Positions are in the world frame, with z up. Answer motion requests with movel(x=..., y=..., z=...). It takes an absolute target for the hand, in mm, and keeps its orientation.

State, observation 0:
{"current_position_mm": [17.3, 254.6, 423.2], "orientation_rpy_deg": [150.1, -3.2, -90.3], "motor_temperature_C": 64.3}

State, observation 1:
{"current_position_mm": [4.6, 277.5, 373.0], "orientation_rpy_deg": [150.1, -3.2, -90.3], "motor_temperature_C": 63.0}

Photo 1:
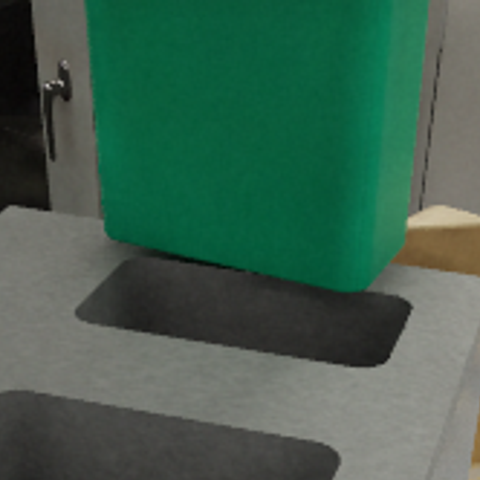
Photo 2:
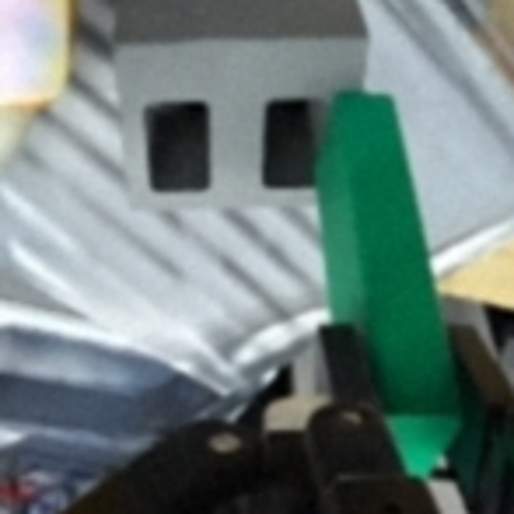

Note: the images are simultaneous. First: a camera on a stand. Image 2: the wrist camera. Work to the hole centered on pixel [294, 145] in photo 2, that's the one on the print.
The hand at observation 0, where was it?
[17.3, 254.6, 423.2]

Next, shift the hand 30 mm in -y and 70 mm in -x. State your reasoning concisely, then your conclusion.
Now at [4.6, 277.5, 373.0]
Move by [-70.0, -30.0, 0.0]
x: 4.6 - 70.0 = -65.4
y: 277.5 - 30.0 = 247.5
z: 373.0 + 0.0 = 373.0
Answer: movel(x=-65.4, y=247.5, z=373.0)

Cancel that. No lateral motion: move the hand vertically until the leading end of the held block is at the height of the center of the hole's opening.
movel(x=4.6, y=277.5, z=372.1)
